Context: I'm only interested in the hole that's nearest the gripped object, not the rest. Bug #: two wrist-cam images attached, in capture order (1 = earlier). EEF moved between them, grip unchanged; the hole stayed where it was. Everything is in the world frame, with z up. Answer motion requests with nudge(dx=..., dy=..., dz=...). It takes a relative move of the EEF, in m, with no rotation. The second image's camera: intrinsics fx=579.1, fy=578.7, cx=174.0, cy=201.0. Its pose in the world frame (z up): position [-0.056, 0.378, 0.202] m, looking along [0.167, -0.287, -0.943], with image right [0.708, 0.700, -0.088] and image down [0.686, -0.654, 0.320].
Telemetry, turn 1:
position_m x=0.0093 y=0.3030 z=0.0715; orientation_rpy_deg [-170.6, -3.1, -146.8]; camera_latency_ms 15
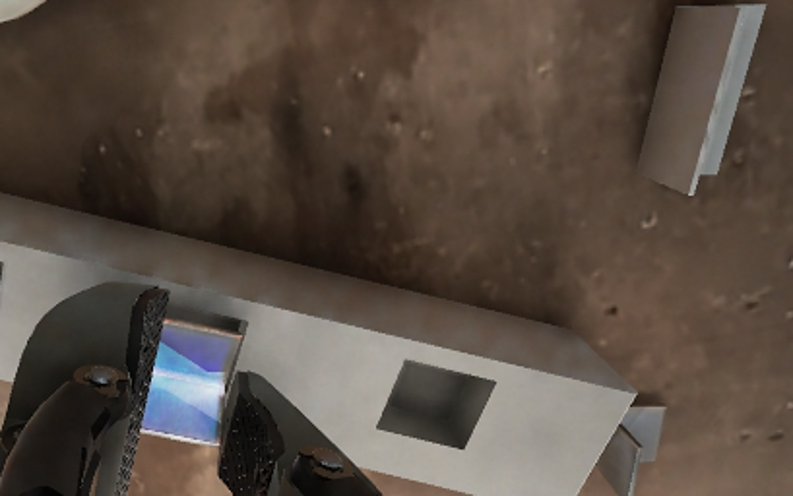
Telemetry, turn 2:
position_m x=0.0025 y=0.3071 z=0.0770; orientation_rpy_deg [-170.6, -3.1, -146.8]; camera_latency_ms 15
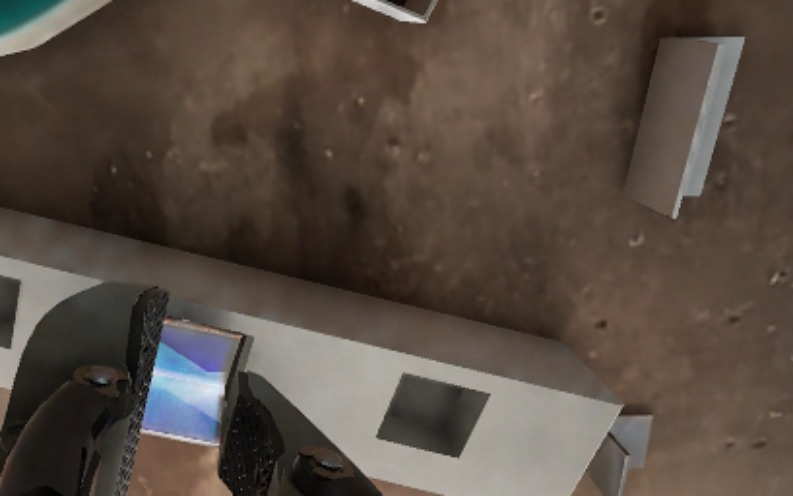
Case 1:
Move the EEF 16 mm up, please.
nudge(dx=0.0000, dy=0.0000, dz=0.0160)
